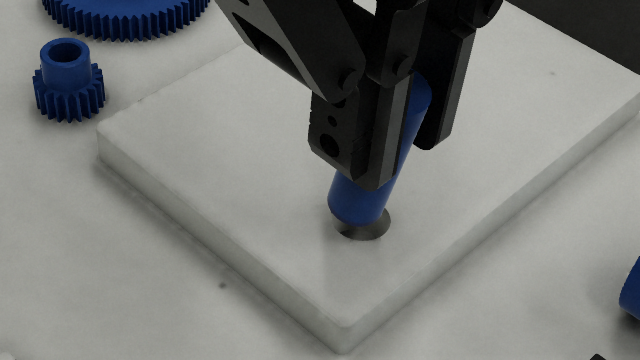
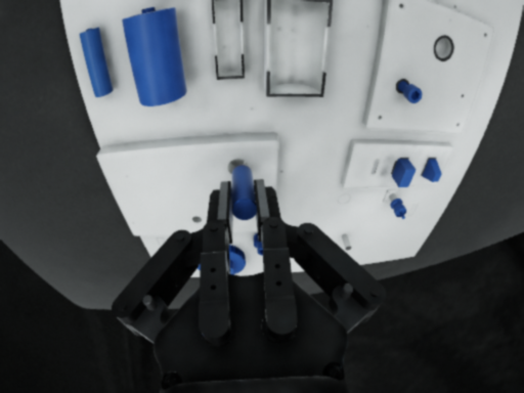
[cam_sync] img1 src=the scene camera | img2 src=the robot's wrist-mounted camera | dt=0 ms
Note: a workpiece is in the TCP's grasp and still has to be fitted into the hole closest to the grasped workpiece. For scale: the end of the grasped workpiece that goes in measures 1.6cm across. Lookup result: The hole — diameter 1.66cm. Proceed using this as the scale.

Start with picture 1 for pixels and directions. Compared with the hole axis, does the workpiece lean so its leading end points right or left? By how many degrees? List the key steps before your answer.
Leading end at (354, 203)
10 mm back along its center line: (363, 182)
If it were straight, that would be at (358, 177)
The difference has a component of 5.6 px right
At about 3.7 px/mm, that's 5.6 / 3.7 = 1.5 mm
Its back end leans asin(1.5 / 10) = 9° that way, so its leading end points left
So: Left, 9°
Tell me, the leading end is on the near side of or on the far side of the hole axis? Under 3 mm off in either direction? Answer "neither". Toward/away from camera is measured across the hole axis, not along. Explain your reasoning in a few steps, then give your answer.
Picture 1: leading end at (354, 203), hole at (360, 218)
Picture 2: leading end at (242, 174), hole at (238, 167)
Let g be the gap along the axis, d the offset away from picture 1's camera, and s the offset to the right in picture 1
s ≈ -2.2 mm
In picture 1 it looks 3.9 mm out along the axis: 0.69 g + 0.72 d = 3.9
In picture 2 it looks 3.0 mm across the axis (right is positive): -0.76 d - 0.65 s = 3.0
Solving: g = 7.8 mm, d = -2.1 mm
So: neither
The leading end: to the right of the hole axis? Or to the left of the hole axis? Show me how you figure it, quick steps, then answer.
Leading end at (354, 203), hole at (360, 218)
Gap along the axis ≈ 7.8 mm
Pushed straight in, it lands at (352, 222)
Its miss has a component of 7.7 px left
Scale that way ≈ 3.53 px/mm
Offset = 7.7 / 3.53 = 2.2 mm
So: Left
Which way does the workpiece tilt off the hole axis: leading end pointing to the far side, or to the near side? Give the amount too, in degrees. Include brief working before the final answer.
Leading end at (354, 203)
10 mm back along its center line: (363, 182)
If it were straight, that would be at (358, 177)
The difference has a component of 3.7 px to the near side
At about 2.58 px/mm, that's 3.7 / 2.58 = 1.4 mm
Its back end leans asin(1.4 / 10) = 8° that way, so its leading end points to the far side
So: Far side, 8°
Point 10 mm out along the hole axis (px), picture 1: (364, 193)
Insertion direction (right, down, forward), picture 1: [-0.06, 0.71, 0.70]
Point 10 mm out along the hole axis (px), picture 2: (238, 175)
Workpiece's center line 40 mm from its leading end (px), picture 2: (243, 201)
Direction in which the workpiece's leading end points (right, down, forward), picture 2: [-0.09, -0.52, 0.85]
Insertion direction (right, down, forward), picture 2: [-0.07, -0.69, 0.72]
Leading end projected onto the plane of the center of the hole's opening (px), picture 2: (241, 168)
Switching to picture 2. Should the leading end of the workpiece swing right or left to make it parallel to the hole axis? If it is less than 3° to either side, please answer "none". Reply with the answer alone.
none
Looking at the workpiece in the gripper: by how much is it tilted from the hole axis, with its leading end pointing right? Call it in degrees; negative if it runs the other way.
-1
